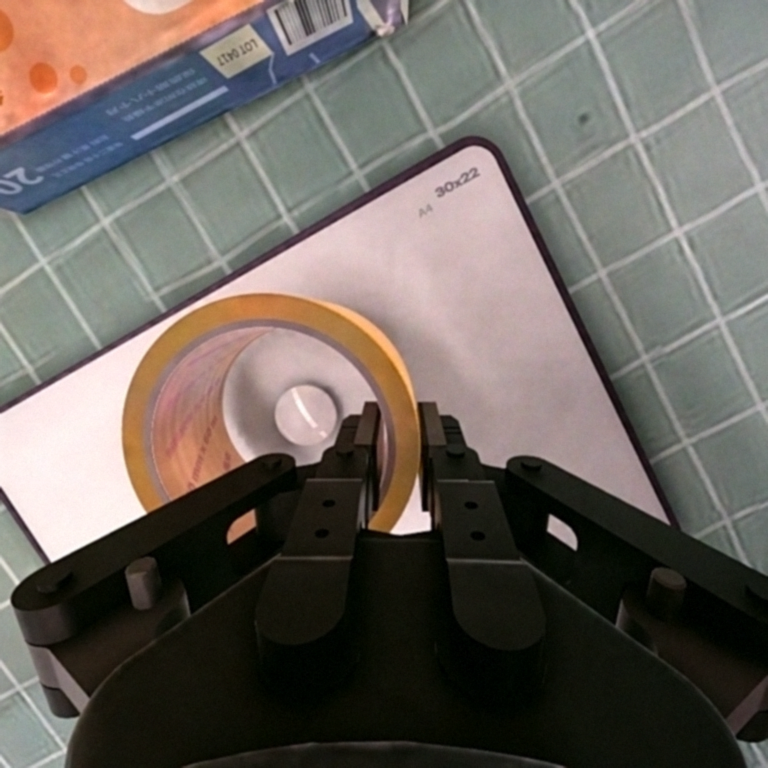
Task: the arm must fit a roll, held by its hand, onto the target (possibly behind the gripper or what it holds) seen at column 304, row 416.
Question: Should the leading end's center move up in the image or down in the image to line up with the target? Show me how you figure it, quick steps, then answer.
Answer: Leading end at (306, 409), target at (304, 416)
Gap along the axis ≈ 9.8 mm
Pushed straight on, it lands at (310, 404)
Its miss has a component of 12.0 px up in the image
Scale that way ≈ 2.11 px/mm
Offset = 12.0 / 2.11 = 5.7 mm
Final answer: down

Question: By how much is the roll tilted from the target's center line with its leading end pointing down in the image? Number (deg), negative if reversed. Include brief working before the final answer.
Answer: Leading end at (306, 409)
50 mm back along its center line: (274, 441)
If it were straight, that would be at (274, 440)
The difference has a component of 1.6 px down in the image
At about 2.97 px/mm, that's 1.6 / 2.97 = 0.5 mm
Its tail end leans asin(0.5 / 50) = 1° that way, so its leading end points up in the image
Final answer: -1

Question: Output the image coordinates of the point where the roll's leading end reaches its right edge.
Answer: (414, 410)

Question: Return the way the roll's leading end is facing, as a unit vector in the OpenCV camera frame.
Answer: [0.04, -0.16, 0.99]

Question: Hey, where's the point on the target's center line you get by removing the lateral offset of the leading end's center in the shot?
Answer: (299, 421)
